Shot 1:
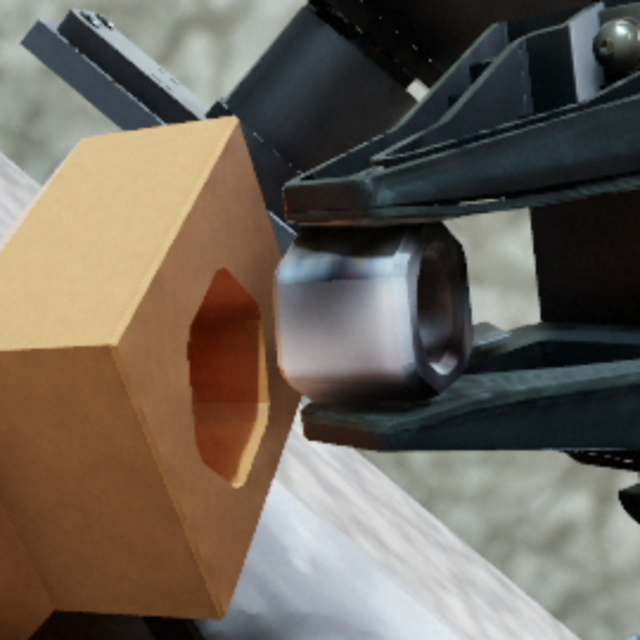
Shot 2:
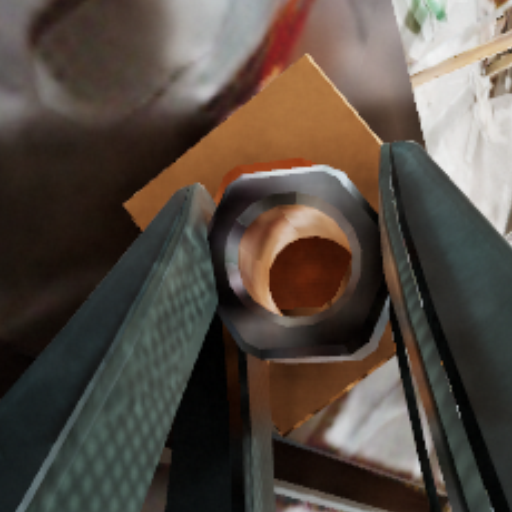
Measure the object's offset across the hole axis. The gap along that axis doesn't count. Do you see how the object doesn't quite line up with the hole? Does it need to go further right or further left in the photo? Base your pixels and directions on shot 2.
It needs to go further left.

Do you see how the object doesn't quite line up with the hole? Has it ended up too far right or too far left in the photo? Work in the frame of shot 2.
It's ended up too far right.

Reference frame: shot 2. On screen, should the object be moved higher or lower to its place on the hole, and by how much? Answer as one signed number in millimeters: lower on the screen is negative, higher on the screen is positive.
+8 mm

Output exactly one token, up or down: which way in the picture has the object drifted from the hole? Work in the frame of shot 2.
down

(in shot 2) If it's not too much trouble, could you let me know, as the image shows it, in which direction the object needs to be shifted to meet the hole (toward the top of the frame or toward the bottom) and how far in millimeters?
Toward the top of the frame, 8 mm

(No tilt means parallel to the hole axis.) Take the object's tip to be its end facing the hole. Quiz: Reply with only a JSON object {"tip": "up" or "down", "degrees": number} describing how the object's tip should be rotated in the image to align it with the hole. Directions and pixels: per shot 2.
{"tip": "up", "degrees": 7}
